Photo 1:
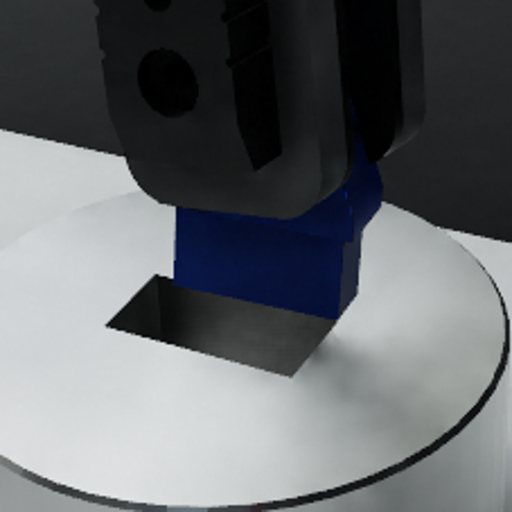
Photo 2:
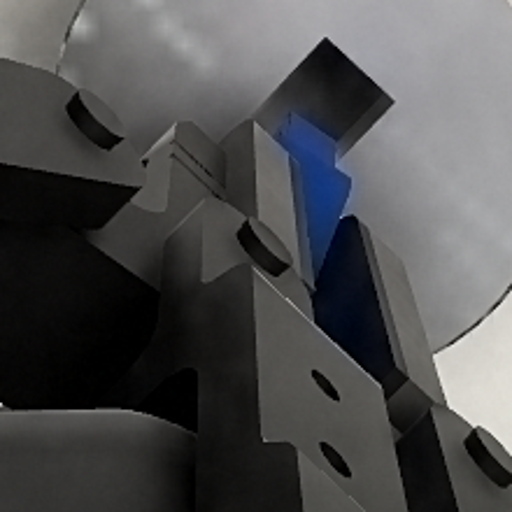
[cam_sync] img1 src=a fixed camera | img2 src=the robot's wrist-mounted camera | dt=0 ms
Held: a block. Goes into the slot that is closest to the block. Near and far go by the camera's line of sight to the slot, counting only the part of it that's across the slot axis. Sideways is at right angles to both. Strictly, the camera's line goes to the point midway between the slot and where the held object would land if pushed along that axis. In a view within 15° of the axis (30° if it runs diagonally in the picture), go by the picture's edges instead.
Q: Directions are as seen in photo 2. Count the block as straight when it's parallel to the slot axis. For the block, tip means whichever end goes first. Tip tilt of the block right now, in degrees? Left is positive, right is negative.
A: +7°

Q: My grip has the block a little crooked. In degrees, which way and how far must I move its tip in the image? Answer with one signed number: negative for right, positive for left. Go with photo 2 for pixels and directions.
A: -7°

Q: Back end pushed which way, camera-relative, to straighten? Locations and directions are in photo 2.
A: Toward the camera.

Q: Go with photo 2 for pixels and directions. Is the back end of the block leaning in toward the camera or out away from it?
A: away

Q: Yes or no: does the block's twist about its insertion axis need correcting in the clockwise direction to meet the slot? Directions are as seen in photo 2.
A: Yes

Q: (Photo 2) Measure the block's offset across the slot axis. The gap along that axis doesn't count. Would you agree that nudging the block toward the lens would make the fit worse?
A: No

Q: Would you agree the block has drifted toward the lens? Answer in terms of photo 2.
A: No

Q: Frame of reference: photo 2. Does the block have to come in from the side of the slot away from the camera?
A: Yes
